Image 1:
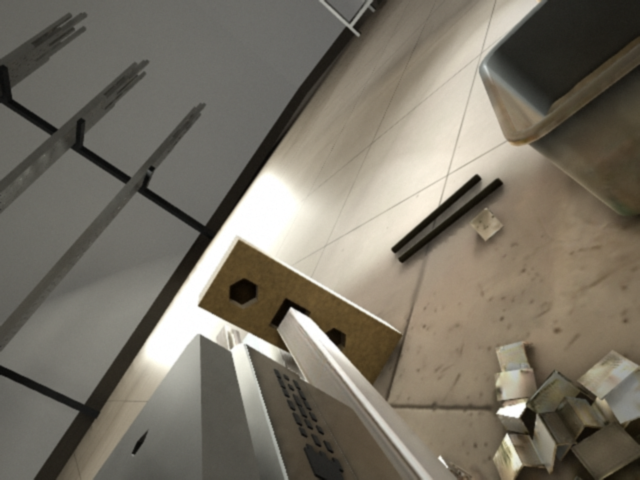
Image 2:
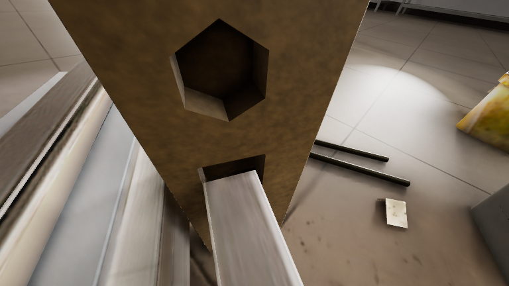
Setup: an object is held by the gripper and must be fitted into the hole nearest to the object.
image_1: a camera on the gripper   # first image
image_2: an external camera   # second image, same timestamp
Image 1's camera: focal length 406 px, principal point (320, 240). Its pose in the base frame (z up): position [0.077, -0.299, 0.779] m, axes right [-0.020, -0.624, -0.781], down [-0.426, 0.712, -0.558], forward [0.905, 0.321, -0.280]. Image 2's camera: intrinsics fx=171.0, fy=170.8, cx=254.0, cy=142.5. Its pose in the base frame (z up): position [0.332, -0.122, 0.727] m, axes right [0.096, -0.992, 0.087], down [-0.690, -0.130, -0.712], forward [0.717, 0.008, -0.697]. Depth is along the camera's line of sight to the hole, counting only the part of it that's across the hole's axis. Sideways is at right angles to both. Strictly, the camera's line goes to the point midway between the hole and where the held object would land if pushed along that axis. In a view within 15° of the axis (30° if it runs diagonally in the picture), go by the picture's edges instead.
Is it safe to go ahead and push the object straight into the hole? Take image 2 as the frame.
Not yet. Swing the object's tail end 2° left, pivoting on its leading end. Move the object 3 mm right and 5 mm toward the camera. Then guide it straight in.

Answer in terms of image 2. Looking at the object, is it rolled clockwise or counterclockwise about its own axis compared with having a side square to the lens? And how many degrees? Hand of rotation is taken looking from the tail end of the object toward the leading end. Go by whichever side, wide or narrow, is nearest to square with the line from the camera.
clockwise, 5°
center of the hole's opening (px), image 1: (290, 318)
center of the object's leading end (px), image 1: (294, 324)
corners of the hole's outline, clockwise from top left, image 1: (285, 297), (311, 312), (294, 339), (268, 325)
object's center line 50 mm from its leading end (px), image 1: (307, 342)
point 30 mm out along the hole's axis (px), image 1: (296, 330)
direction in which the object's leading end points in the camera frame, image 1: [-0.27, -0.09, 0.96]
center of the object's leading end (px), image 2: (231, 189)
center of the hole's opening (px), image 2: (234, 179)
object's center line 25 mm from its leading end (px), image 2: (246, 245)
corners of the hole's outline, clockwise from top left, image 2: (196, 168), (265, 153), (261, 187), (208, 201)
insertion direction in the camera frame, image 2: [-0.29, -0.69, 0.67]
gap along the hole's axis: 2 mm
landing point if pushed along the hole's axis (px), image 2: (230, 186)
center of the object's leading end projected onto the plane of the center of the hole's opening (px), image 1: (293, 323)

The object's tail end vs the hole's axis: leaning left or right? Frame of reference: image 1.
right

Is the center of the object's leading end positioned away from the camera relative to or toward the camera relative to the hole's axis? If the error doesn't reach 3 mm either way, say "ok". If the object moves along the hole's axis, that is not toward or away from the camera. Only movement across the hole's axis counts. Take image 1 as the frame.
away
